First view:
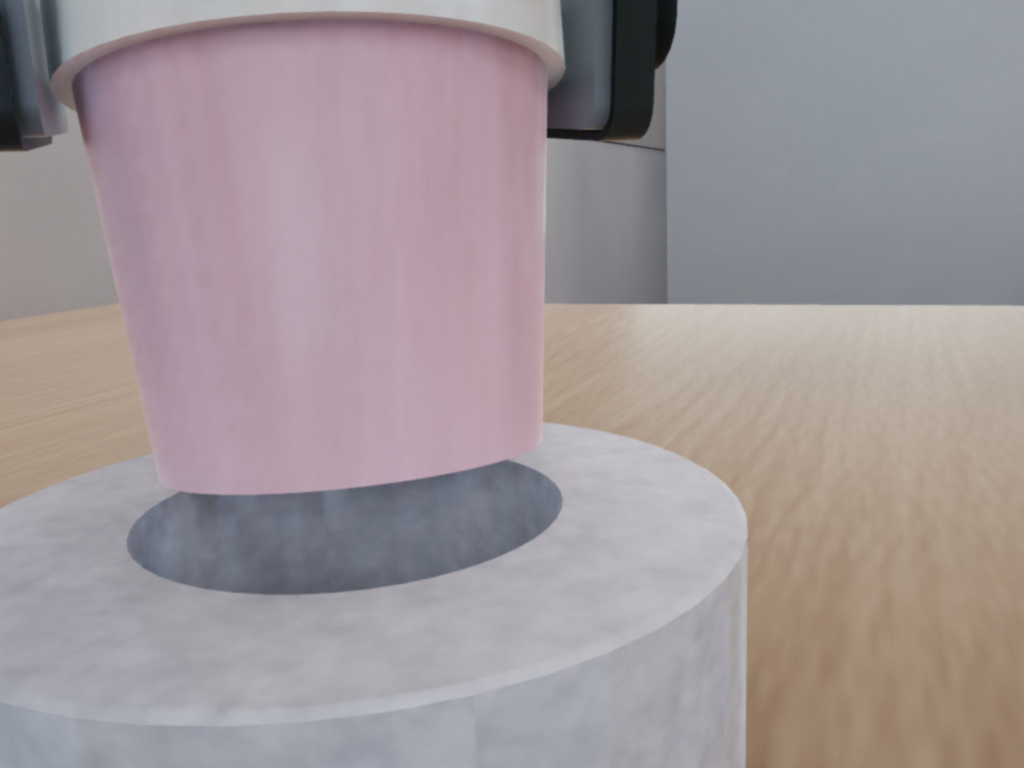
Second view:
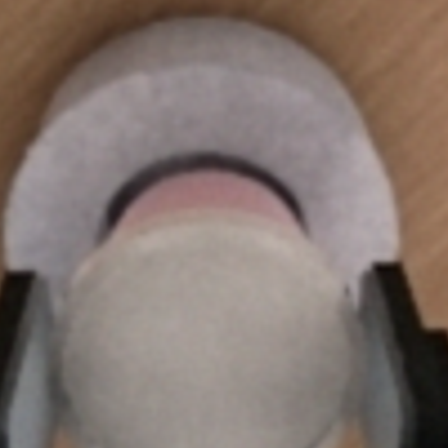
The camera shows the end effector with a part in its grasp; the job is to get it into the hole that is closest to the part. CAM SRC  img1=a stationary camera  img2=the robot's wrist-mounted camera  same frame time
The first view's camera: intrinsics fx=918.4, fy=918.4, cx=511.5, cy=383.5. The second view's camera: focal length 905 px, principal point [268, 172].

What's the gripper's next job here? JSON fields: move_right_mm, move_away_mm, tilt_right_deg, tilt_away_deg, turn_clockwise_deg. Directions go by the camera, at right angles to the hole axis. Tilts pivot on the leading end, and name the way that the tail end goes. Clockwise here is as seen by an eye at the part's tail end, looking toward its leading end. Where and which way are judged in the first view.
{"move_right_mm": -1.0, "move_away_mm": -0.3, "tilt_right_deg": 1, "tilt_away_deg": -7, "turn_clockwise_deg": 0}
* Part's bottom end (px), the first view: [357, 454]
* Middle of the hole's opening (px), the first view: [352, 505]
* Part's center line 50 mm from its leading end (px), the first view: [314, 20]
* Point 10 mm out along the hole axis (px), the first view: [346, 424]
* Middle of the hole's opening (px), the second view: [203, 250]
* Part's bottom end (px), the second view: [208, 262]
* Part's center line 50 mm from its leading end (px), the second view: [208, 372]
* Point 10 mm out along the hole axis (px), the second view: [203, 271]
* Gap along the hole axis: 6.2 mm
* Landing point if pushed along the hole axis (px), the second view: [208, 249]
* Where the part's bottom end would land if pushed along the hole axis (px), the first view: [360, 504]
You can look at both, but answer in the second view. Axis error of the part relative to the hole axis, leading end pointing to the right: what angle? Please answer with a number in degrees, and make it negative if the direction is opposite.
0.1
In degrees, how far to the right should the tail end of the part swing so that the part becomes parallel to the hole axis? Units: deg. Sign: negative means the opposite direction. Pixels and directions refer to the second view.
0.1
